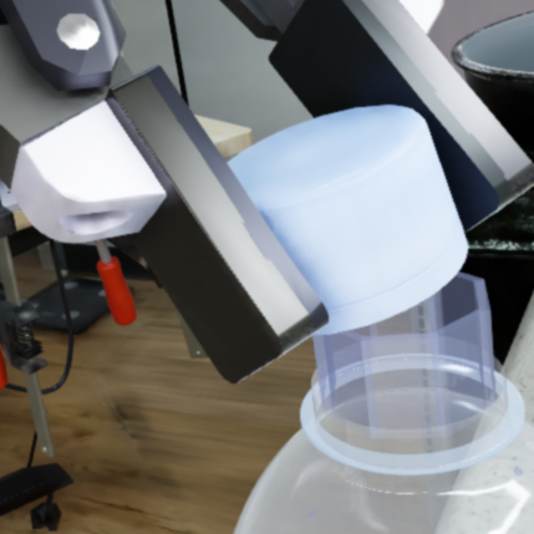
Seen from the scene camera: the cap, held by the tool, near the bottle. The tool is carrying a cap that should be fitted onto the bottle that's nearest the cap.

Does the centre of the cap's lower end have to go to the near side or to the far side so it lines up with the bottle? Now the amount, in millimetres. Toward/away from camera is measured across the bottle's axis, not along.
Far side, 3.0 mm

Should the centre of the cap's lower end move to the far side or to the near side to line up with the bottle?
Far side

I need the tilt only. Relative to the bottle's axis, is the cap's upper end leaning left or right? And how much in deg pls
Left, 12°

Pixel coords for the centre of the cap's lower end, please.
(353, 275)

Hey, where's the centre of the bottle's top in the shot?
(397, 299)

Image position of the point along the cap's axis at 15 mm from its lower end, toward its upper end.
(317, 176)

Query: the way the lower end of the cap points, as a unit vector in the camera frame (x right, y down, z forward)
[0.39, 0.86, 0.31]

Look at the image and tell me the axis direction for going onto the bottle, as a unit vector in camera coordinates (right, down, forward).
[0.20, 0.92, 0.35]

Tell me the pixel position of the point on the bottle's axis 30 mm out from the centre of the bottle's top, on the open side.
(376, 88)

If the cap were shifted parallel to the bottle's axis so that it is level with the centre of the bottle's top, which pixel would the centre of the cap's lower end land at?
(357, 312)

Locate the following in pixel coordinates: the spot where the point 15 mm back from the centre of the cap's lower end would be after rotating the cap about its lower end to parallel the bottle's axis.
(341, 170)
